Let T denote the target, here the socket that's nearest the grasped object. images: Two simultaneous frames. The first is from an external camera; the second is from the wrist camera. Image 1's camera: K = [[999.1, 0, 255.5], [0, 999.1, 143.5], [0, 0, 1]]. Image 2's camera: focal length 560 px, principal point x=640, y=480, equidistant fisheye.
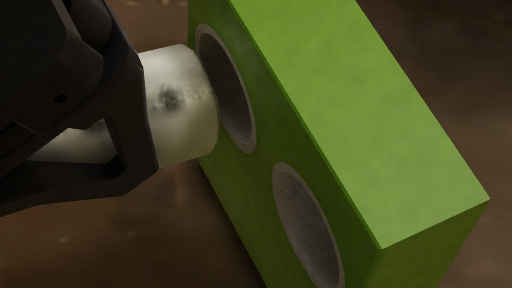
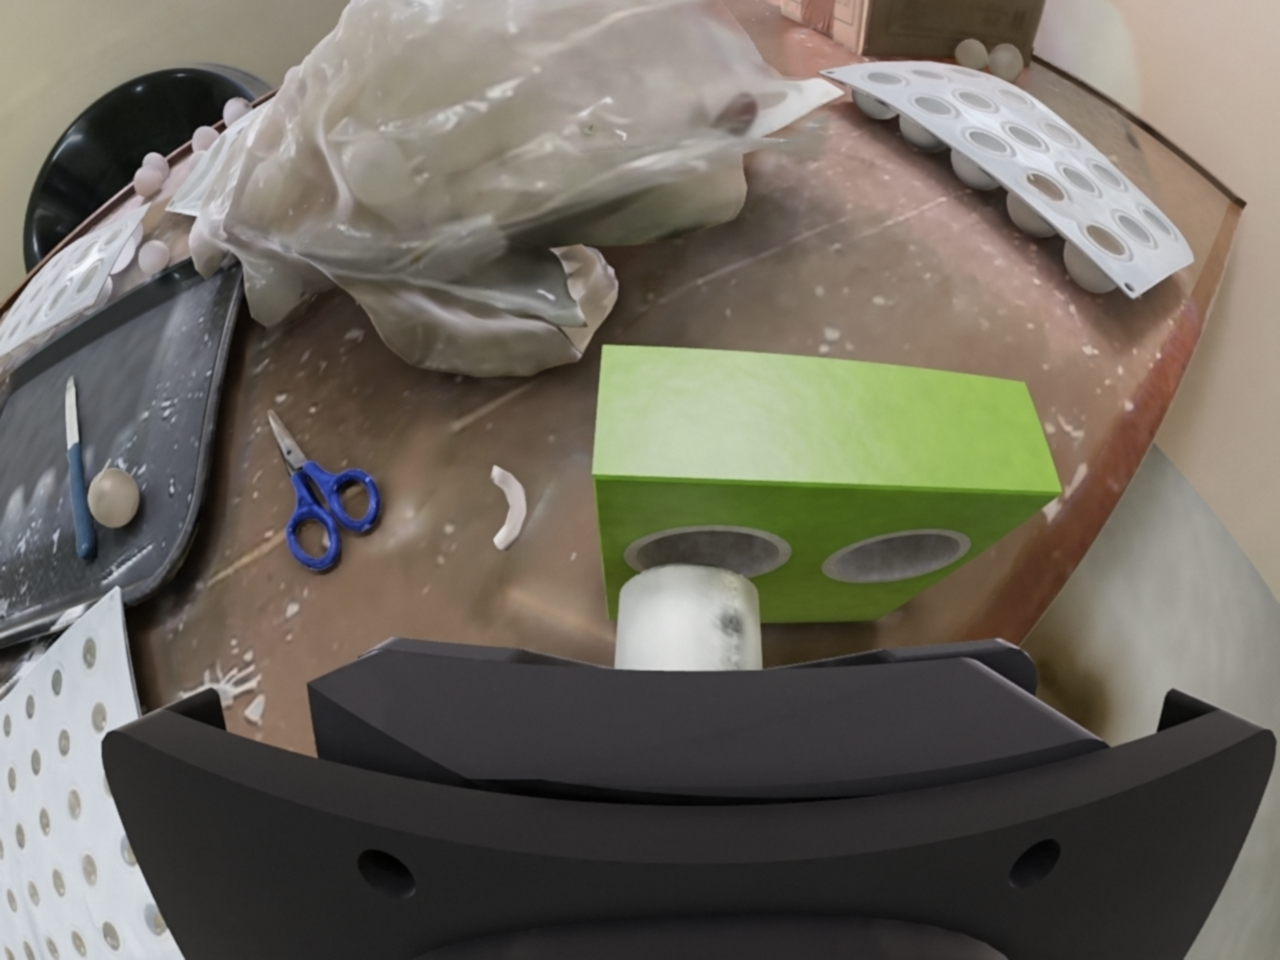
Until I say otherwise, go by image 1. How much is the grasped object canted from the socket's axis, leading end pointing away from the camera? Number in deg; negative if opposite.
8
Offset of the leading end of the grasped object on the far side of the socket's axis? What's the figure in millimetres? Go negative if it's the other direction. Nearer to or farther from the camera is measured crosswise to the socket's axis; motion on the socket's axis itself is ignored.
7
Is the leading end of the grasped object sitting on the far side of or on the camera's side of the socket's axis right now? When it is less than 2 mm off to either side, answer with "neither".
far side
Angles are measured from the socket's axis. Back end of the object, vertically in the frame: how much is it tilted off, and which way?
6°, up
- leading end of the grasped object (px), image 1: x=196, y=98
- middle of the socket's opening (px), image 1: x=224, y=89
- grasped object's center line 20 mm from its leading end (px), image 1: x=134, y=114
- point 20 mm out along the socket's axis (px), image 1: x=162, y=113
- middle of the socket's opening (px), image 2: x=707, y=558
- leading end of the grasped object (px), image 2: x=688, y=593
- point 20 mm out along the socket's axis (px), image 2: x=708, y=639
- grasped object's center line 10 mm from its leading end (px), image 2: x=688, y=630
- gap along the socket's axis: 7 mm
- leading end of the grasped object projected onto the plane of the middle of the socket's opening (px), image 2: x=688, y=565
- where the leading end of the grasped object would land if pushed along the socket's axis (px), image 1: x=218, y=90
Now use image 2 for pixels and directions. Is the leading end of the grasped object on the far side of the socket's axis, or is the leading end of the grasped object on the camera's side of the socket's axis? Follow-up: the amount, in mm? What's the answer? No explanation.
6 mm to the far side
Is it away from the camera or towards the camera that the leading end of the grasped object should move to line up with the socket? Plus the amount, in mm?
6 mm towards
